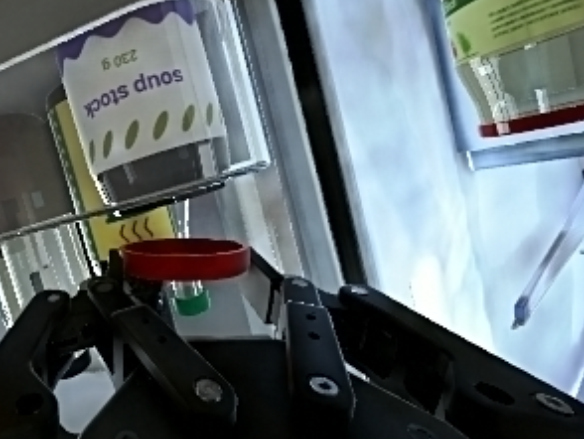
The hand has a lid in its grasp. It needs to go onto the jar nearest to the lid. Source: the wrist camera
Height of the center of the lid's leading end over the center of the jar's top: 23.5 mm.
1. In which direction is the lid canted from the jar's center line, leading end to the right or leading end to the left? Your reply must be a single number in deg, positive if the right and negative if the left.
+13

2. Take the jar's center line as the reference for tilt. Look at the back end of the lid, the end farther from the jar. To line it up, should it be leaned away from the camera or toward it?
Away
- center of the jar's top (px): (169, 200)
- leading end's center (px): (181, 245)
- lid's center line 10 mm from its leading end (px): (182, 264)
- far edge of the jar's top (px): (168, 197)
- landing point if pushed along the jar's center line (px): (169, 200)
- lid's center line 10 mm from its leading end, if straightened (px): (186, 264)
